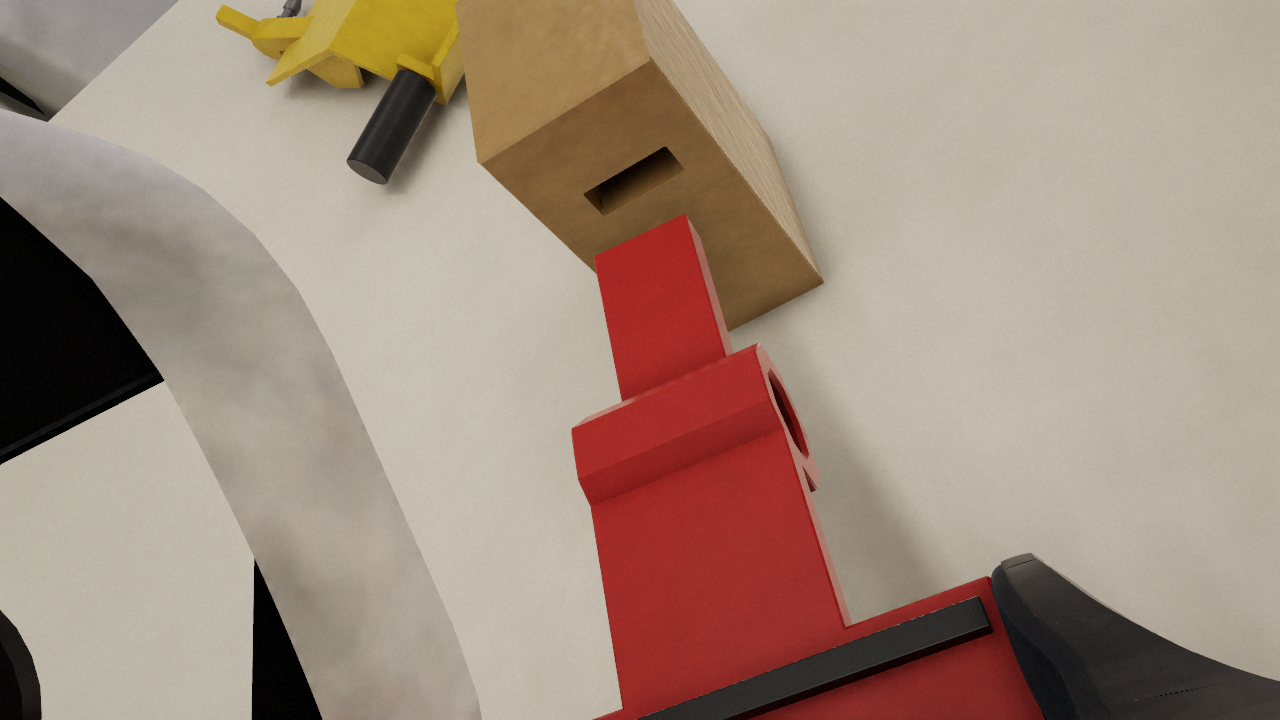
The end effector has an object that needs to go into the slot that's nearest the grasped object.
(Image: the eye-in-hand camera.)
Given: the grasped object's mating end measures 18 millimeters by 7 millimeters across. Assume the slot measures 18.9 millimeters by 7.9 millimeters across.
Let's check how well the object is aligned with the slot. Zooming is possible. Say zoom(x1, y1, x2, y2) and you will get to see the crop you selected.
zoom(390, 70, 980, 660)
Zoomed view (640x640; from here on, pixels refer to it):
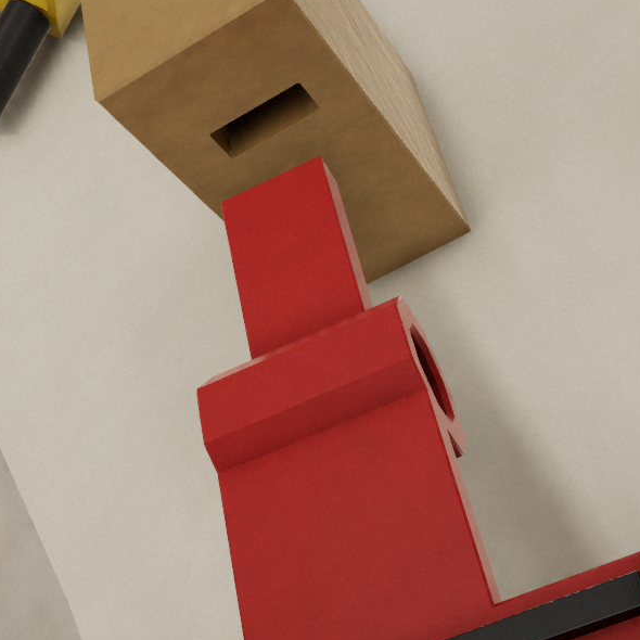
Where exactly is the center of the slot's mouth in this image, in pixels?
[264, 121]
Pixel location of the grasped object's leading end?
[278, 191]
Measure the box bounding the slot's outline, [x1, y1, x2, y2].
[208, 82, 320, 158]
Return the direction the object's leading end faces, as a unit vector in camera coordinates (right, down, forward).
[-0.16, -0.74, 0.65]
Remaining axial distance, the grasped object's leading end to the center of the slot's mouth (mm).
23.5 mm
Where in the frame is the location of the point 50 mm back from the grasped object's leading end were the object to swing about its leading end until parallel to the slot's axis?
[345, 452]
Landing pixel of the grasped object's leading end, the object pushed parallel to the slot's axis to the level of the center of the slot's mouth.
[253, 94]
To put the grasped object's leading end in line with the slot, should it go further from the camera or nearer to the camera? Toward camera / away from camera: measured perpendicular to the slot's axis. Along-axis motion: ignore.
further
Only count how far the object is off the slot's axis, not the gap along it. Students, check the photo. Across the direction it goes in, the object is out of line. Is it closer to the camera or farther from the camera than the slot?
Closer
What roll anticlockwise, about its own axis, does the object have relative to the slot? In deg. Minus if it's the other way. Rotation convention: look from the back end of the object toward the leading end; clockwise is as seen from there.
-6
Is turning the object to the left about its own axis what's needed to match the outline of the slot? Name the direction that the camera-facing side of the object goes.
yes
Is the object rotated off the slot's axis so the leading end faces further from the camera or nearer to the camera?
further
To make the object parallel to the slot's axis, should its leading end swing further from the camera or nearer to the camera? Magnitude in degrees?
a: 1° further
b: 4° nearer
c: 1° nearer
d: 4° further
b
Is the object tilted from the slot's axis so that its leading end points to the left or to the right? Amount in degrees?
right, 1°
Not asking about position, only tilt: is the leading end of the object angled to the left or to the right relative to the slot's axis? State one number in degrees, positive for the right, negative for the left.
1
